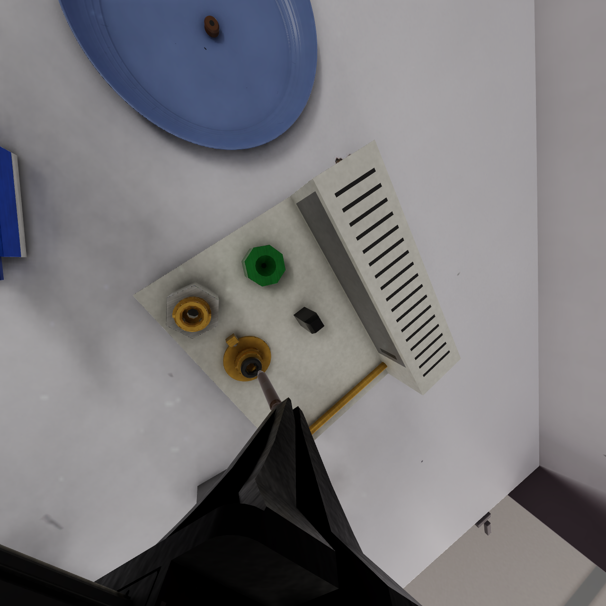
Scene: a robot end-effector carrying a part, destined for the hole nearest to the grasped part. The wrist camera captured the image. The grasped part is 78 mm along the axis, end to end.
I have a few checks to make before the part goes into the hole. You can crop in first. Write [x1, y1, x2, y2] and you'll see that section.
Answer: [200, 330, 300, 430]
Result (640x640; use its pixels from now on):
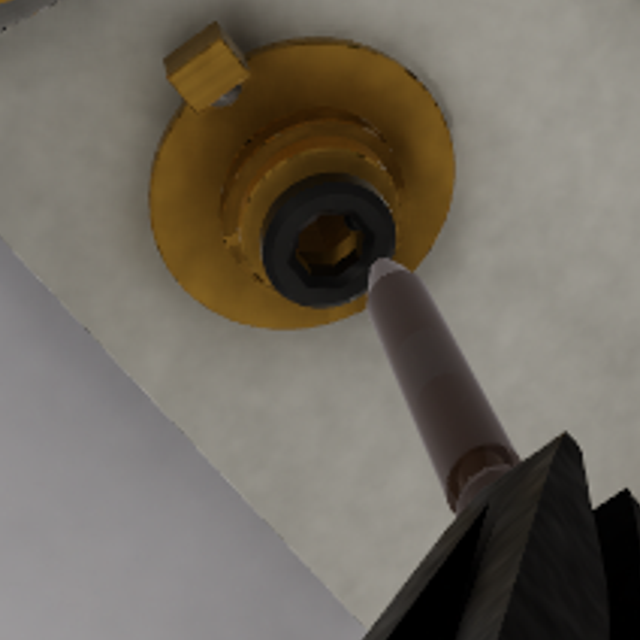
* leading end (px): [383, 270]
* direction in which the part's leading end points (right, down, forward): [-0.34, -0.08, 0.94]
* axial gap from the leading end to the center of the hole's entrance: 9.2 mm
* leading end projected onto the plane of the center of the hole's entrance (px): [370, 240]
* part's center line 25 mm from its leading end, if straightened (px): [425, 365]
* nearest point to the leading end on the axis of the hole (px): [343, 279]
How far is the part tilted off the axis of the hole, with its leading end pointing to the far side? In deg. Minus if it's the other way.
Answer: 5
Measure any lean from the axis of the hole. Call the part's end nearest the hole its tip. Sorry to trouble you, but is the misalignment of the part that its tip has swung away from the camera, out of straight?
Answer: Yes
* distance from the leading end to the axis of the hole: 5.2 mm
